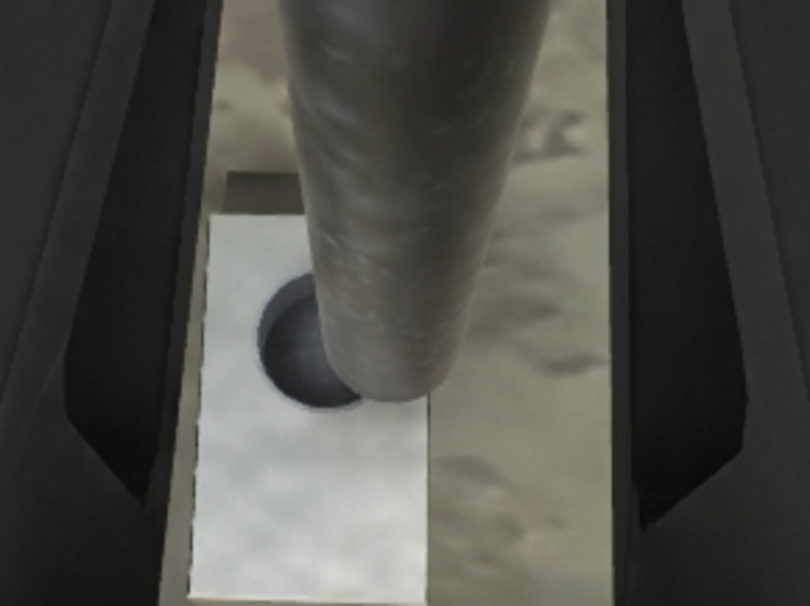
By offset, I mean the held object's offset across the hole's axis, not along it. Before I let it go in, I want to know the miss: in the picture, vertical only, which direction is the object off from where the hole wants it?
Down

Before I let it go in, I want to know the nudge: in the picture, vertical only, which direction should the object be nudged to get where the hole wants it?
Up

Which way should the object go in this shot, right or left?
It should go left.

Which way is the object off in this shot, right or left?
It's off to the right.

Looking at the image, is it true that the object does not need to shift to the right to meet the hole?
Yes
